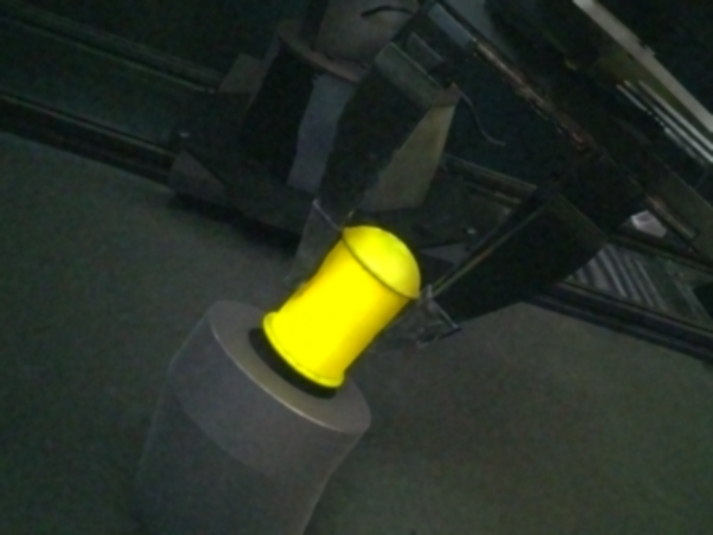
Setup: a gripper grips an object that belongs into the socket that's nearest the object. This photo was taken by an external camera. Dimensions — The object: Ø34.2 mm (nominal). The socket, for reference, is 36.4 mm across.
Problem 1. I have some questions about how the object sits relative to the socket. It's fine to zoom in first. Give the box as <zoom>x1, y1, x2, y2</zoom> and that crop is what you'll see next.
<zoom>150, 200, 460, 510</zoom>
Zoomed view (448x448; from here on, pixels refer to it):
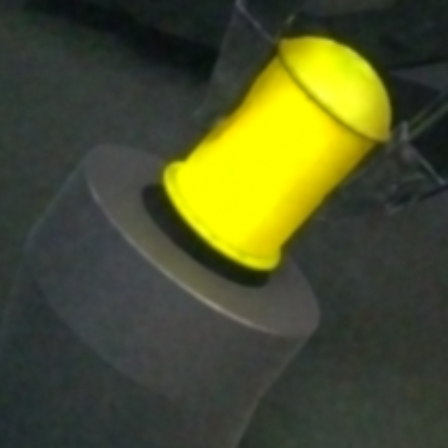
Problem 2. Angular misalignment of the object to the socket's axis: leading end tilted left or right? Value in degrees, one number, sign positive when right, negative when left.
-4
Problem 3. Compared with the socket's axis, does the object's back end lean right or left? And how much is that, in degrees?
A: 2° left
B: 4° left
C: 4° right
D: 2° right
C
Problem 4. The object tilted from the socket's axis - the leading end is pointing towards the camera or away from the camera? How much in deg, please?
Away, 4°
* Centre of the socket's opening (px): [206, 234]
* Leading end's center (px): [220, 217]
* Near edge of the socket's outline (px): [189, 256]
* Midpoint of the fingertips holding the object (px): [260, 175]
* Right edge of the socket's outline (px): [268, 281]
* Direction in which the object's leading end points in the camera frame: [-0.64, 0.72, 0.26]
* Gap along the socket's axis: 5.5 mm
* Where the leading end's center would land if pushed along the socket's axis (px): [206, 235]
